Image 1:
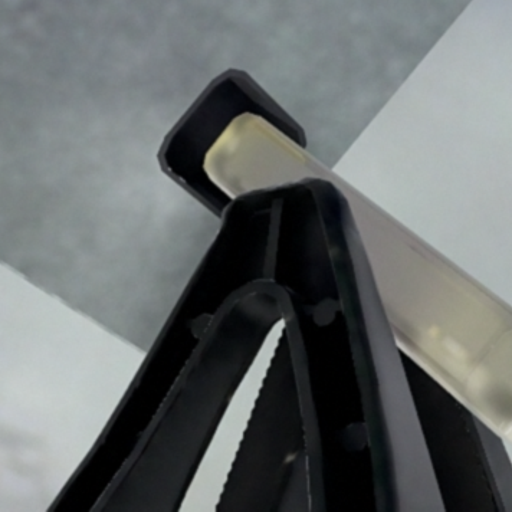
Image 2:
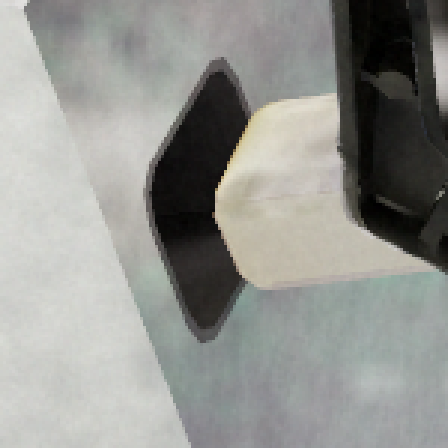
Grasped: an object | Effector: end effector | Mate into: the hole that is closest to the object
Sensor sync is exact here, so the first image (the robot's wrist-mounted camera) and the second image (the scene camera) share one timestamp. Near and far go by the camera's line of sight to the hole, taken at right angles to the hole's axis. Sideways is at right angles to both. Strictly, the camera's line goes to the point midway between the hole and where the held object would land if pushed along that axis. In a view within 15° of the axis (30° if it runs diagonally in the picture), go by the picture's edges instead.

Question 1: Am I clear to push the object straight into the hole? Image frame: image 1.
Not yet. Roll the object 4° clockwise, as seen from its rear end. Then push it straight in.
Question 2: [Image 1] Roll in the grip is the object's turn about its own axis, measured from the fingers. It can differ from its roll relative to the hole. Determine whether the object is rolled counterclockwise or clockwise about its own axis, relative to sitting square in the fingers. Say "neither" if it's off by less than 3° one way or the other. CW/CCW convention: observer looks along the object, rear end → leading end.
neither
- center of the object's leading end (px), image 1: (247, 156)
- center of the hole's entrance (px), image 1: (235, 149)
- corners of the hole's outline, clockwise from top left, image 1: (231, 66), (308, 142), (238, 226), (155, 157)
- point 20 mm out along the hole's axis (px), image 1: (329, 221)
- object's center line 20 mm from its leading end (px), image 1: (340, 232)
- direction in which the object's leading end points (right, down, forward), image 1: [-0.47, -0.40, 0.79]
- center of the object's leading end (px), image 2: (245, 198)
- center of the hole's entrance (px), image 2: (212, 199)
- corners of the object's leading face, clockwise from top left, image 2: (250, 97), (291, 191), (241, 300), (198, 205)
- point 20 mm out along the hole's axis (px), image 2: (445, 177)
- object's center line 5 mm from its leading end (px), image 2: (303, 191)
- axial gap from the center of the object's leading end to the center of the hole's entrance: 2.8 mm
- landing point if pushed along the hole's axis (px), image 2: (214, 201)
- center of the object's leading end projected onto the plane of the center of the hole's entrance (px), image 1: (235, 147)
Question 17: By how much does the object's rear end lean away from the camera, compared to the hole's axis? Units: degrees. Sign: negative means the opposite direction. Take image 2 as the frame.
0
